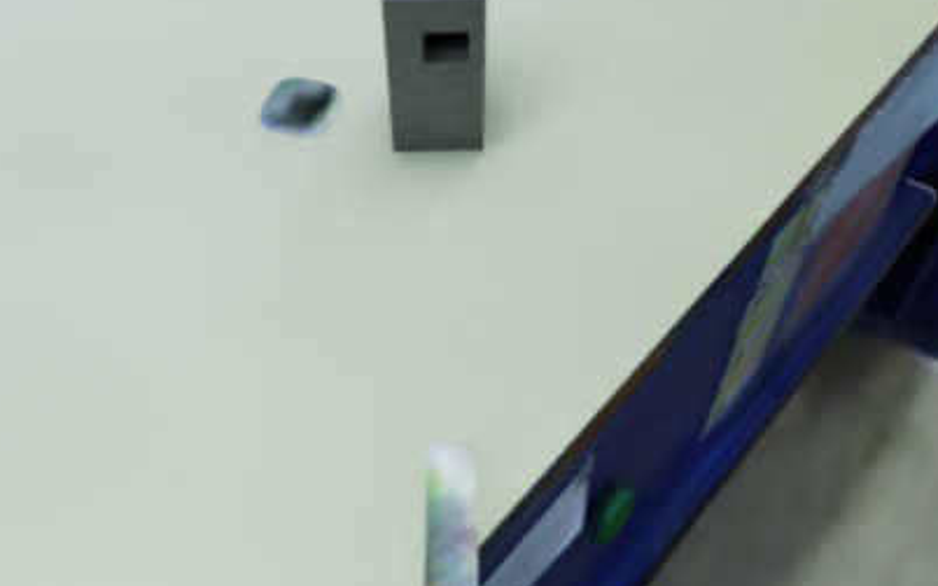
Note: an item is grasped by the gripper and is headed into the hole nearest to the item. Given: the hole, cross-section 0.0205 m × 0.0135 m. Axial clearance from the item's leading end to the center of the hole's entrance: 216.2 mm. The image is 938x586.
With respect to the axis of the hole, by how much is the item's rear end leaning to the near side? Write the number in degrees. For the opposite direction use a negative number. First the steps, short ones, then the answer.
If it were straight, the item would be seen about 54° from end-on
It's seen about 40° from end-on
Its rear end leans 54 - 40 = 14° to the near side, so its leading end points to the far side
=> 14
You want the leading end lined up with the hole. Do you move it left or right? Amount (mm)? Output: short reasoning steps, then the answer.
Leading end at (449, 450), hole at (445, 47)
Gap along the axis ≈ 216.2 mm
Pushed straight in, it lands at (446, 59)
Its miss has a component of 0.0 px right
Scale that way ≈ 2.24 px/mm
Offset = 0.0 / 2.24 = 0.0 mm
=> 0.0 mm
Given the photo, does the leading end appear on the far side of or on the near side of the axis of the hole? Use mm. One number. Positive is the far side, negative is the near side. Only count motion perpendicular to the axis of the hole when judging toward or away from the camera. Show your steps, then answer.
Leading end at (449, 450), hole at (445, 47)
Gap along the axis ≈ 216.2 mm
Pushed straight in, it lands at (446, 59)
Its miss has a component of 11.6 px to the far side
Scale that way ≈ 2.13 px/mm
Offset = 11.6 / 2.13 = 5.4 mm
=> 5.4
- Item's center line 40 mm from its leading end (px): (451, 537)
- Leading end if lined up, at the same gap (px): (449, 440)
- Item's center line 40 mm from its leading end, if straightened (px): (450, 556)
